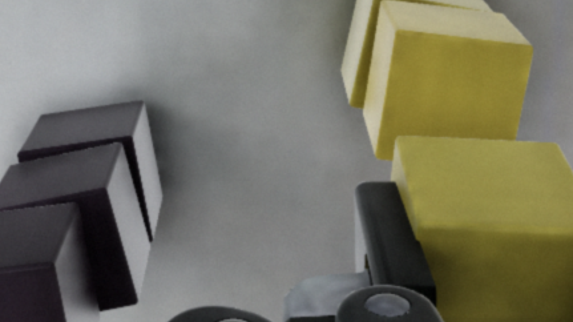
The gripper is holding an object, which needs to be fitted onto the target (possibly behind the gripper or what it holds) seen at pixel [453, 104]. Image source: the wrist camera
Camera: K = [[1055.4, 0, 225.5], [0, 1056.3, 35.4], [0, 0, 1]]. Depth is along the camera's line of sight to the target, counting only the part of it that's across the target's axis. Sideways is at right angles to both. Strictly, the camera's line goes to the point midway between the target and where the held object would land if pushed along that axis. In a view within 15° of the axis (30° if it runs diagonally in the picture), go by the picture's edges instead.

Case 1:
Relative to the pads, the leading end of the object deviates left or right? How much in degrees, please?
Right, 0.2°
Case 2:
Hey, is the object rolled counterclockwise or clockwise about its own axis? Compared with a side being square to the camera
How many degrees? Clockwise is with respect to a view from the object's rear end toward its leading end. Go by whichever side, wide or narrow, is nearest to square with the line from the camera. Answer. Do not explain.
Clockwise, 23.5°
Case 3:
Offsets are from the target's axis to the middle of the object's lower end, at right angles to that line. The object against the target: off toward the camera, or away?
away
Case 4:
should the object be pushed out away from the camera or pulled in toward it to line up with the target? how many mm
pulled in toward the camera, 5.7 mm
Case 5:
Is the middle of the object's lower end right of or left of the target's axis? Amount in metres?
Left, 0.0059 m
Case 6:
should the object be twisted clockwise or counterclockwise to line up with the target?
clockwise
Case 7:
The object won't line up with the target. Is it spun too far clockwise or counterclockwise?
It's spun 4.1° too far counterclockwise.
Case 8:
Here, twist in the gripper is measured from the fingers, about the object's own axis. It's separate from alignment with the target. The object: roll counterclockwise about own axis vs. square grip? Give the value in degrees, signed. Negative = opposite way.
-3.0
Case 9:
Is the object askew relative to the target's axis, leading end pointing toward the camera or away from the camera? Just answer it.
Toward
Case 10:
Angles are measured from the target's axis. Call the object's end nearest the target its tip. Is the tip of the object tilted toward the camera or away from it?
toward
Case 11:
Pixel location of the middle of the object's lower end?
(466, 207)
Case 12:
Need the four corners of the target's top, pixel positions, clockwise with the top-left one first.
(395, 29), (536, 46), (510, 177), (374, 160)
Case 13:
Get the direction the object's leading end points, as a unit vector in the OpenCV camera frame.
[0.02, -0.39, 0.92]
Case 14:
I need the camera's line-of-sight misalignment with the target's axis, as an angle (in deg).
21.5°
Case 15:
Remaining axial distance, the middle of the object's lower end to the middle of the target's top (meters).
0.0281 m
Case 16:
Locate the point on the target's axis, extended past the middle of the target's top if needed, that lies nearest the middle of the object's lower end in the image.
(485, 161)
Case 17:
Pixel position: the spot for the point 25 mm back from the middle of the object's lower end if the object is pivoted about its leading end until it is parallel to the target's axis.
(500, 282)
